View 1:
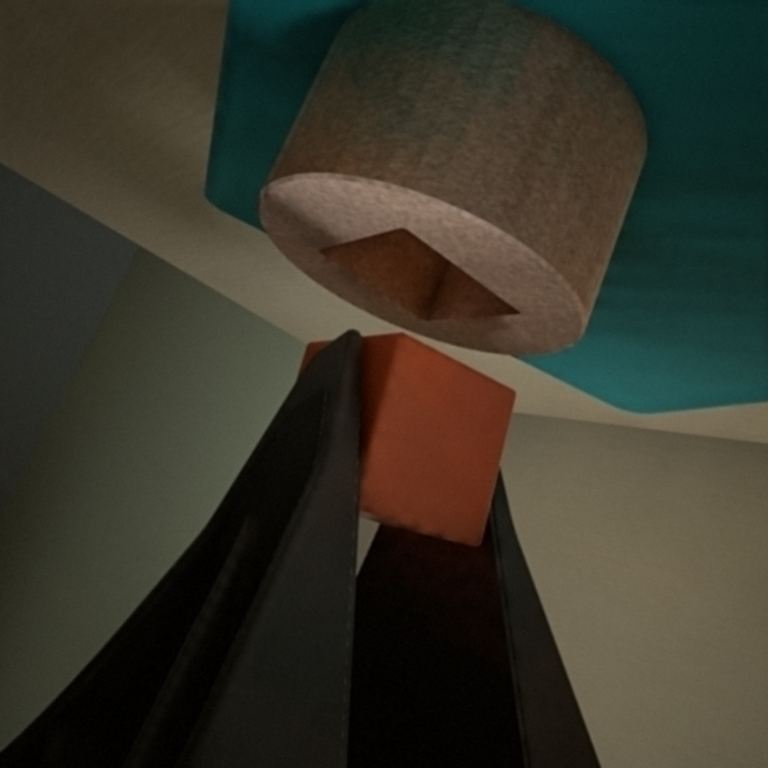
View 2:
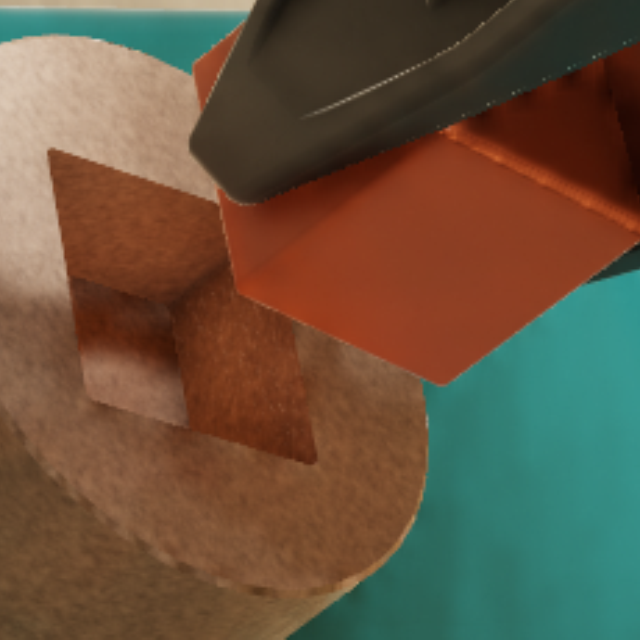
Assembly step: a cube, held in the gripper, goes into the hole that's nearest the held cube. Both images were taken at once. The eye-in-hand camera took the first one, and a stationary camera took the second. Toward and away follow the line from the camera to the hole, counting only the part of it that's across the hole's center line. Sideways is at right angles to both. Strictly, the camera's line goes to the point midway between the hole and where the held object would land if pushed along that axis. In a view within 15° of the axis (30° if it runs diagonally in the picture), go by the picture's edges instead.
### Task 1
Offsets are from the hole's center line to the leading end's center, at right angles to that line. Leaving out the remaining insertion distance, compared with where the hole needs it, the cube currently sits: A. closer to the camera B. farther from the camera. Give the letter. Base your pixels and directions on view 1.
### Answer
B

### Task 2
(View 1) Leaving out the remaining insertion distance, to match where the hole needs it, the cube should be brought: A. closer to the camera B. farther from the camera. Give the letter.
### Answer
A

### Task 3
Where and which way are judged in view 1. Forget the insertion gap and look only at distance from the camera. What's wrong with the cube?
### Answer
Too far from the camera.

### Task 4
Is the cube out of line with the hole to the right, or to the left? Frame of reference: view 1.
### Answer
right

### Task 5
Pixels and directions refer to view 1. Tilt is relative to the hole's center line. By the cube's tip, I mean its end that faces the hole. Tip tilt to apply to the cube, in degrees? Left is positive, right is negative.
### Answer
-6.3°

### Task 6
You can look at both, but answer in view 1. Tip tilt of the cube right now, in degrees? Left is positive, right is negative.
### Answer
+6.3°
